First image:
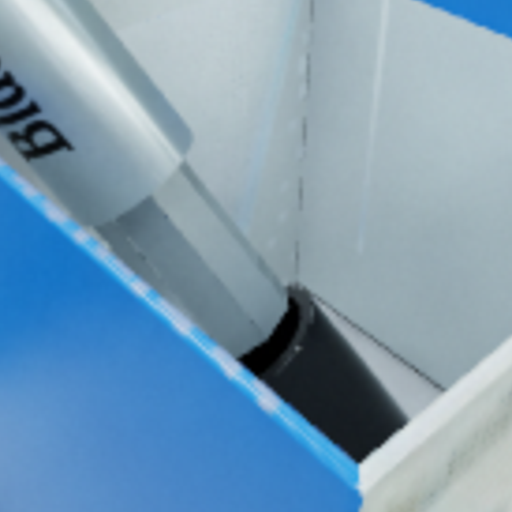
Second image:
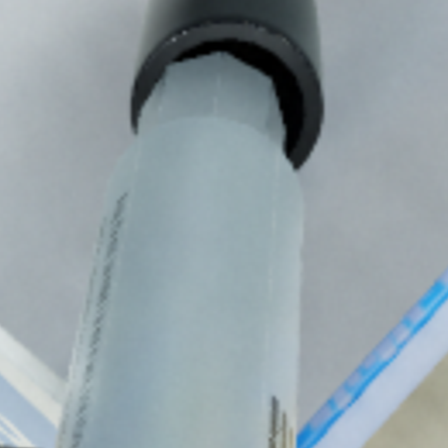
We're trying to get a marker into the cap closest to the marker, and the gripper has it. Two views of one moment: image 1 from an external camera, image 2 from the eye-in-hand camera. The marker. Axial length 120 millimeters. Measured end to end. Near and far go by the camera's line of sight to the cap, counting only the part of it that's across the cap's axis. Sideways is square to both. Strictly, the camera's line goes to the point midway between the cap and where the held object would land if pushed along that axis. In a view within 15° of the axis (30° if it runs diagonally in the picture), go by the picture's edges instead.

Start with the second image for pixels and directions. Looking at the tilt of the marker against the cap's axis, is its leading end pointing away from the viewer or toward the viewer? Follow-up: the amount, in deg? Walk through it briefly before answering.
If it were straight, the marker would be seen about 22° from end-on
It's seen about 21° from end-on
Its rear end leans 22 - 21 = 1° toward the viewer, so its leading end points away from the viewer
=> 1 degree away
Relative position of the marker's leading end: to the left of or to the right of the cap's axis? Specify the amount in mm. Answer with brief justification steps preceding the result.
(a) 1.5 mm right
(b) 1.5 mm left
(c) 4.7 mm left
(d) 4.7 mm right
Leading end at [212, 120], cap at [226, 113]
Gap along the axis ≈ 2.5 mm
Pushed straight in, it lands at [213, 112]
Its miss has a component of 13.3 px to the left
Scale that way ≈ 8.79 px/mm
Offset = 13.3 / 8.79 = 1.5 mm
=> b
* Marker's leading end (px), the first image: [245, 322]
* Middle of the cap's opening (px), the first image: [252, 340]
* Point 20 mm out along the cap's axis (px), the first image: [172, 249]
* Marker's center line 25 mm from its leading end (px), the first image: [146, 202]
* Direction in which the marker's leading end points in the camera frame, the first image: [0.58, 0.75, 0.31]
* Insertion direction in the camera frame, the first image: [0.60, 0.73, 0.32]
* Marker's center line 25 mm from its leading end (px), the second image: [201, 207]
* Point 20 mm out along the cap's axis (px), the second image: [222, 184]
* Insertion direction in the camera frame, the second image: [0.09, -0.53, 0.84]
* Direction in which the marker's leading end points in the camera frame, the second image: [0.11, -0.52, 0.85]
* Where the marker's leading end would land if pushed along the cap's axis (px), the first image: [254, 333]
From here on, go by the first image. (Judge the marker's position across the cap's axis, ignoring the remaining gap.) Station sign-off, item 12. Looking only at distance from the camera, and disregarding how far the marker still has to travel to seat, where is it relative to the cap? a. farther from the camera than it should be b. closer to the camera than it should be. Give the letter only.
a
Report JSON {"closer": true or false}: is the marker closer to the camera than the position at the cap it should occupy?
{"closer": false}
